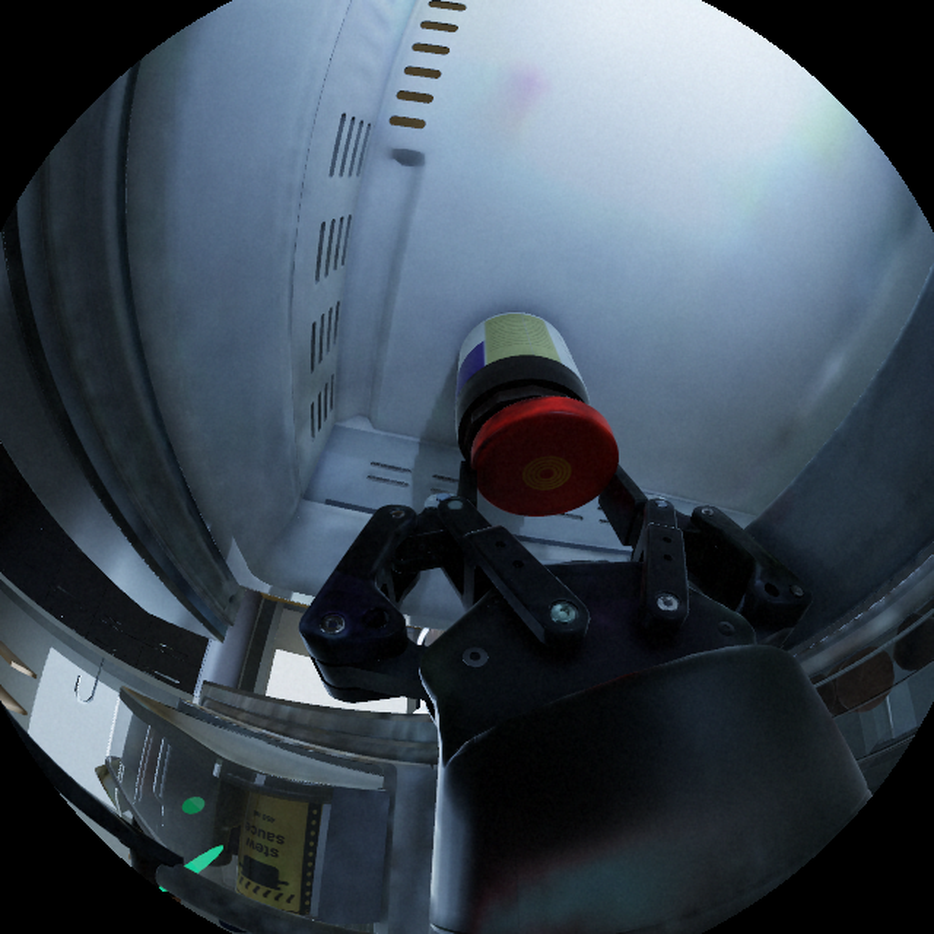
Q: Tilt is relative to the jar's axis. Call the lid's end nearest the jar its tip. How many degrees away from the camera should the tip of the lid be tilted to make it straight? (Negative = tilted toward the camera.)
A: 2°

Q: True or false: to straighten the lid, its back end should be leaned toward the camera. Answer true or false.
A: true

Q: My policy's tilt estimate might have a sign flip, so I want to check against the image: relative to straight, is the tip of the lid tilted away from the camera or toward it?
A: The tip is tilted toward the camera.

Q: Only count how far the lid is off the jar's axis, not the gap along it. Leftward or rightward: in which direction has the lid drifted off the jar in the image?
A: Rightward

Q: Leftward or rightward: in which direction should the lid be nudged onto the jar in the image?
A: Leftward

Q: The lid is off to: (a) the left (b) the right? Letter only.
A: b
